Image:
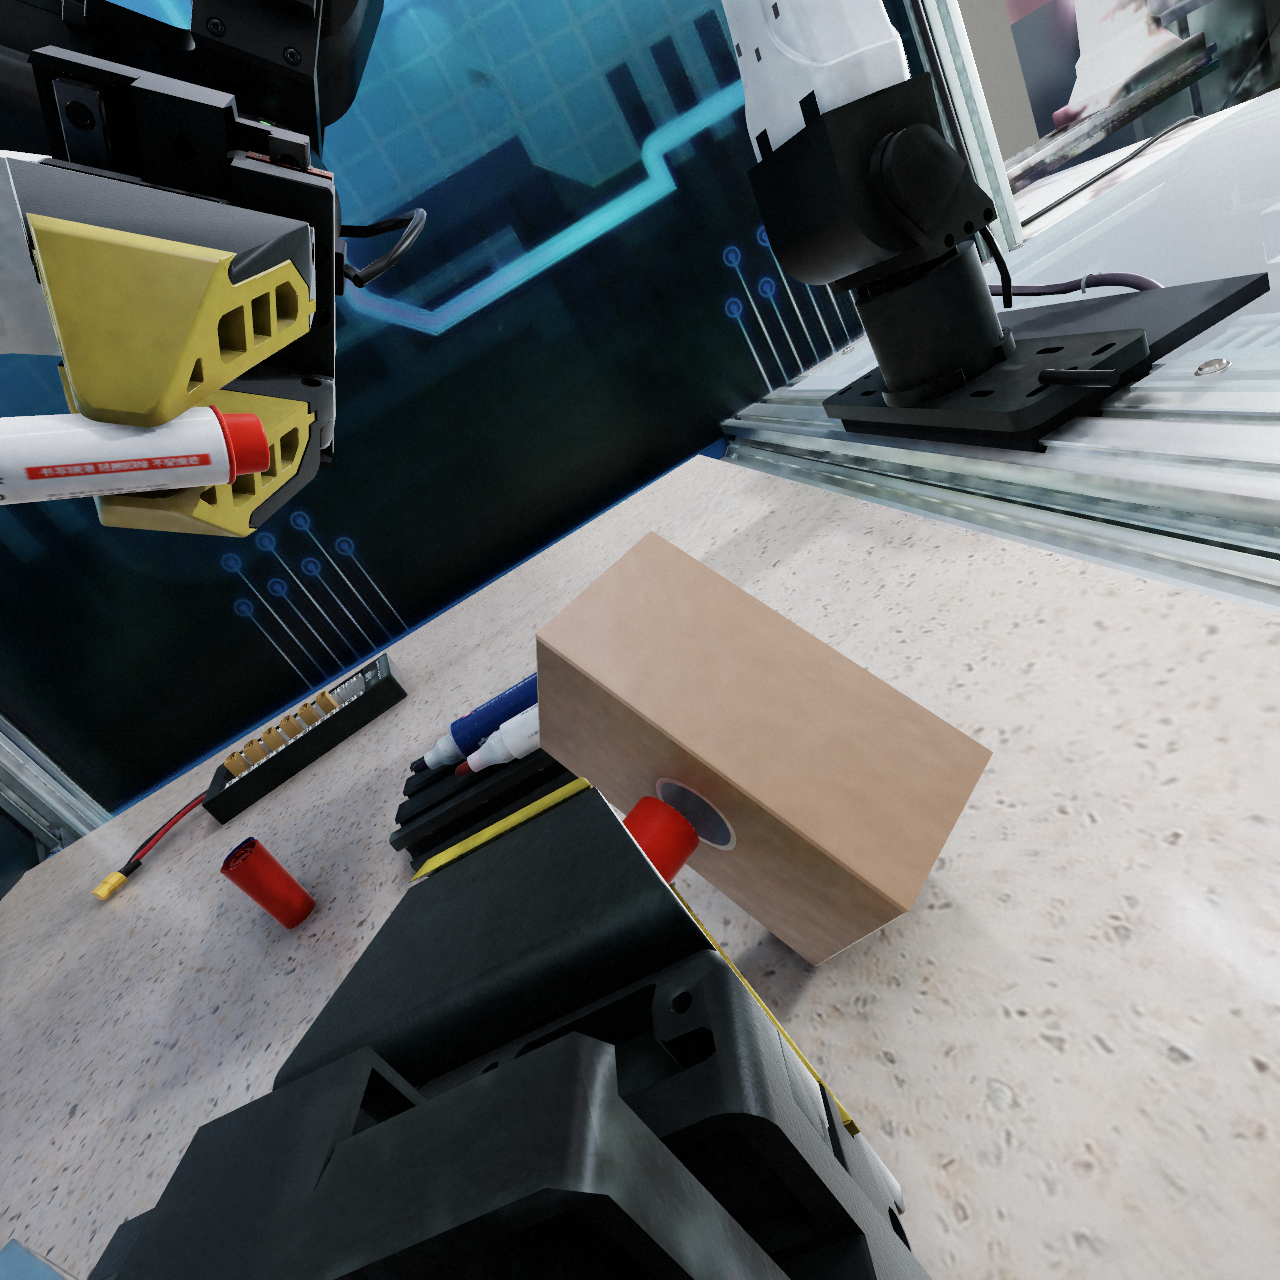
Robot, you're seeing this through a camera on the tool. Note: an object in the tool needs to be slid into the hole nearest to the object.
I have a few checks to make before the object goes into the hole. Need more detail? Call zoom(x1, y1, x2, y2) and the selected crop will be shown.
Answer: zoom(580, 700, 750, 870)
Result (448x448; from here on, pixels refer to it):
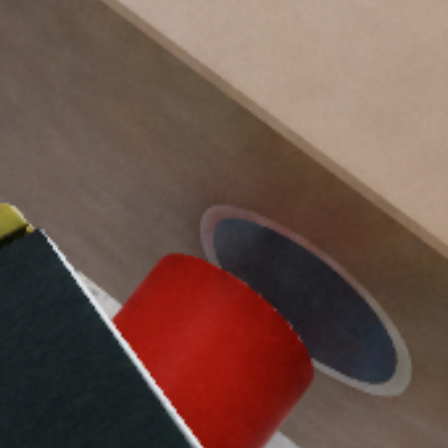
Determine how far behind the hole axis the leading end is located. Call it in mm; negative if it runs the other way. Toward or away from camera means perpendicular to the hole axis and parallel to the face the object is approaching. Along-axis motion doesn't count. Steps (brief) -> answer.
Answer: Leading end at (235, 320), hole at (302, 301)
Gap along the axis ≈ 3.8 mm
Pushed straight in, it lands at (263, 285)
Its miss has a component of 12.9 px away from the viewer
Scale that way ≈ 4.66 px/mm
Offset = 12.9 / 4.66 = 2.8 mm
=> 2.8
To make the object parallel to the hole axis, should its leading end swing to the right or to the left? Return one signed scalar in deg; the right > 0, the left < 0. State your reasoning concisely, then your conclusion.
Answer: Leading end at (235, 320)
10 mm back along its center line: (161, 416)
If it were straight, that would be at (159, 415)
The difference has a component of 1.9 px to the right
At about 13.05 px/mm, that's 1.9 / 13.05 = 0.1 mm
Its tail end leans asin(0.1 / 10) = 1° that way, so its leading end points to the left
=> 1
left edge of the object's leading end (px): (160, 258)
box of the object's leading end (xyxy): [158, 251, 315, 387]
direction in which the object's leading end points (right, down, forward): [0.60, -0.62, 0.50]
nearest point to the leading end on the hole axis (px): (275, 337)
